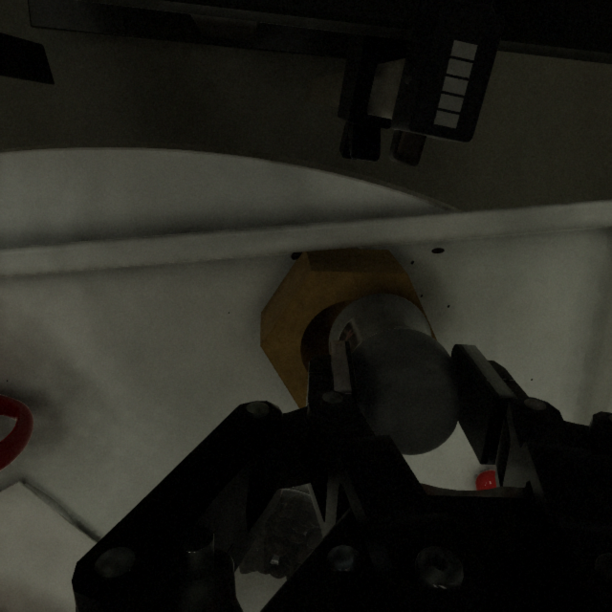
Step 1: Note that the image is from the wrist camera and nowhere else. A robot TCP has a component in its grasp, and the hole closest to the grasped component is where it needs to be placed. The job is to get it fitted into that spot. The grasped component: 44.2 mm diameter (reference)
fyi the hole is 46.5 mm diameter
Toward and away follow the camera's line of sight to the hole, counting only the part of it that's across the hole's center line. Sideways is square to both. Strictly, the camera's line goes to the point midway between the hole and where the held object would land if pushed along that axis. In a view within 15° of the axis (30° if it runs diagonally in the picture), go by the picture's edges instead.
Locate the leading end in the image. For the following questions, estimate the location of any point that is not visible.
(379, 342)

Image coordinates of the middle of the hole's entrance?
(352, 347)

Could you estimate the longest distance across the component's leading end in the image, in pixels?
103 px

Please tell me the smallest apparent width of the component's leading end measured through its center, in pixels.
96 px

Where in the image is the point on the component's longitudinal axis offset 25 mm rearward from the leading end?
(388, 362)

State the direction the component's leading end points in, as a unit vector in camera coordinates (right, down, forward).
[0.00, -0.23, 0.97]

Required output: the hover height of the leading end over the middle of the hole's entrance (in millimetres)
6.3 mm

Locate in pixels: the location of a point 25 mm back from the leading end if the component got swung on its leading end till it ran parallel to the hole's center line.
(393, 372)

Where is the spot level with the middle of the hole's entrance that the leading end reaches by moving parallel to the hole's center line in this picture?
(376, 336)

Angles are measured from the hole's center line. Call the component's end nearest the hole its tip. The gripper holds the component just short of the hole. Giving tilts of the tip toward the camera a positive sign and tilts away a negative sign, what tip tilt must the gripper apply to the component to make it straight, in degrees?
+11°

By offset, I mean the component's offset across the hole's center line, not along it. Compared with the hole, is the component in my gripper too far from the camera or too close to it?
It's too close to the camera.
